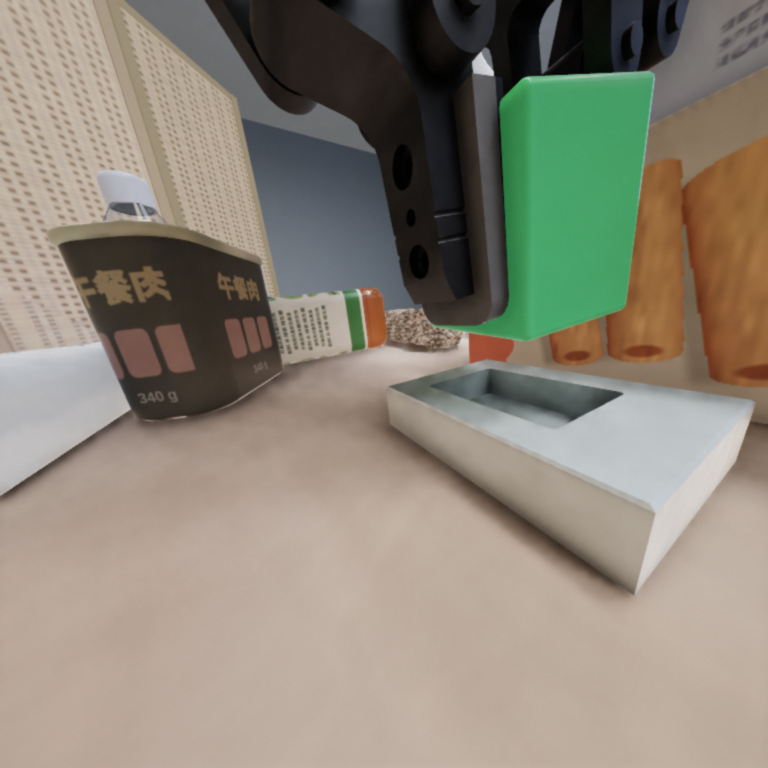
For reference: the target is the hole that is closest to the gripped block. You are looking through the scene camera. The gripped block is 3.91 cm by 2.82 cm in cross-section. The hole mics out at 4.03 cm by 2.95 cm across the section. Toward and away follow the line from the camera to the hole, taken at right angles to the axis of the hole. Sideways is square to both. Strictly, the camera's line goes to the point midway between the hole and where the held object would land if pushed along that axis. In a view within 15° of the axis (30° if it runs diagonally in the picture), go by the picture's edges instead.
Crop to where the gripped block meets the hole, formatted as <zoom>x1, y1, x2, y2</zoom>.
<zoom>280, 60, 730, 510</zoom>
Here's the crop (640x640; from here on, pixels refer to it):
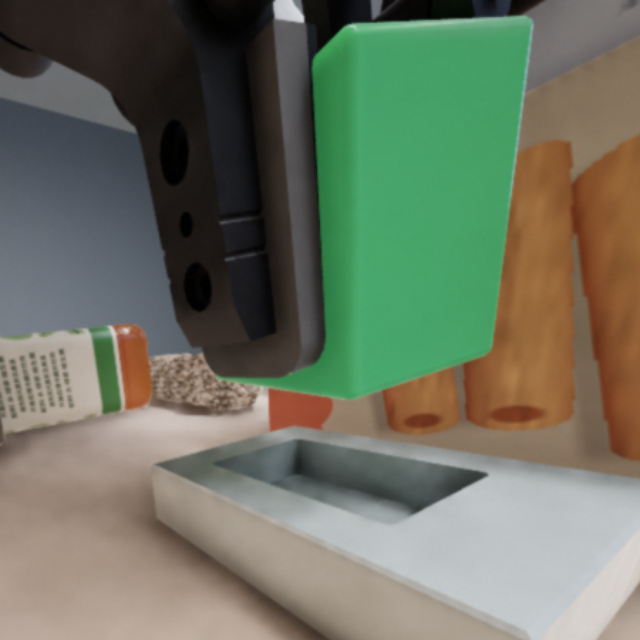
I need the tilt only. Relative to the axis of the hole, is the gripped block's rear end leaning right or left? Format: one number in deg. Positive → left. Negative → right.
4
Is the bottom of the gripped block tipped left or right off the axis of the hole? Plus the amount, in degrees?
right, 4°
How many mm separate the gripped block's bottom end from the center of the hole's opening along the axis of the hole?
19.0 mm
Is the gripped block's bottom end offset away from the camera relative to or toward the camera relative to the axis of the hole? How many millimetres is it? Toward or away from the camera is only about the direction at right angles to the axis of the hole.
away, 3.2 mm
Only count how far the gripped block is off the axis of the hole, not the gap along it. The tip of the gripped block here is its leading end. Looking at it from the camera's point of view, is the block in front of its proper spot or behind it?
behind
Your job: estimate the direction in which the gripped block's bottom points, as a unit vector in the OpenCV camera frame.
[0.21, 0.91, 0.36]
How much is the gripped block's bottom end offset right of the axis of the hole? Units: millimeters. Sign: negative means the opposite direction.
-1.3
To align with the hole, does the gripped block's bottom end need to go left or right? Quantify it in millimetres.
right, 1.3 mm
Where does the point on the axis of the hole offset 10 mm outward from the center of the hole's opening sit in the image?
(331, 419)
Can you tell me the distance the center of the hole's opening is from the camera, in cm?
8.2 cm
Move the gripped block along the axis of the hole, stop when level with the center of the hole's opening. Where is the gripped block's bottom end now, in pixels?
(322, 462)
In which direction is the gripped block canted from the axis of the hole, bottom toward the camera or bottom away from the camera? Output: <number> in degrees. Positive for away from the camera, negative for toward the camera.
6
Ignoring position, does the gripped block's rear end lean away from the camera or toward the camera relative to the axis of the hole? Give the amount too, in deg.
toward, 6°
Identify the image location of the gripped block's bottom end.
(326, 371)
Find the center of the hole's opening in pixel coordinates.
(329, 467)
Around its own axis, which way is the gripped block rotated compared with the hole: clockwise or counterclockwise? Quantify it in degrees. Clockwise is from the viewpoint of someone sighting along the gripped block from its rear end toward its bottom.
clockwise, 10°
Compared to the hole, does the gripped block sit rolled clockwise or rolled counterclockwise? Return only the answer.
clockwise
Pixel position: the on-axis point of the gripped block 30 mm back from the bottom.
(319, 191)
